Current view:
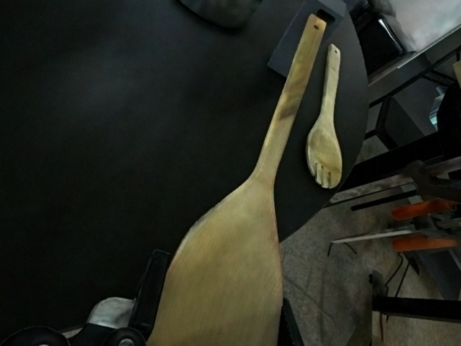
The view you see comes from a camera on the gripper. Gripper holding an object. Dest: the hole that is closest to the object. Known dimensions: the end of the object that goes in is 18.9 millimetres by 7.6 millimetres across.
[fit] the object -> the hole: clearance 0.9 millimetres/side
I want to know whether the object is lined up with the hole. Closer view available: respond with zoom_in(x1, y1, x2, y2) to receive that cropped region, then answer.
zoom_in(290, 0, 390, 100)
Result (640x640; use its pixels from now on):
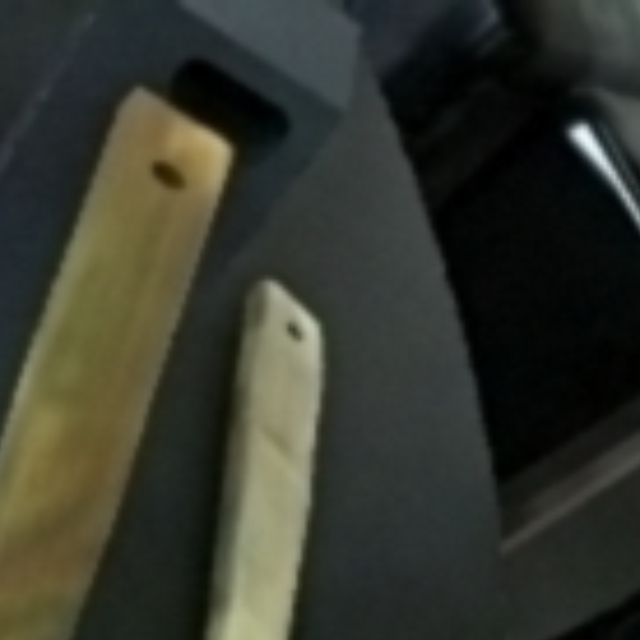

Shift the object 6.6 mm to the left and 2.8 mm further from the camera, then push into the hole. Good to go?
Not yet. That move goes the wrong way. Tilt the object's back end 4° nearer to the camera, pivoting on its leading end. Move the object 6.6 mm to the right and 2.8 mm further from the camera. Then push it straight in.
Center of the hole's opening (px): (224, 114)
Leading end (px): (175, 131)
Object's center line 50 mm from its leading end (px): (115, 305)
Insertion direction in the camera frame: [0.32, -0.77, 0.56]
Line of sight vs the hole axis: 20°
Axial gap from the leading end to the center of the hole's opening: 16.4 mm
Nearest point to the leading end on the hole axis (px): (213, 157)
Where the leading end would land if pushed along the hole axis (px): (188, 89)
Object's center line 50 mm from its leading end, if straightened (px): (129, 284)
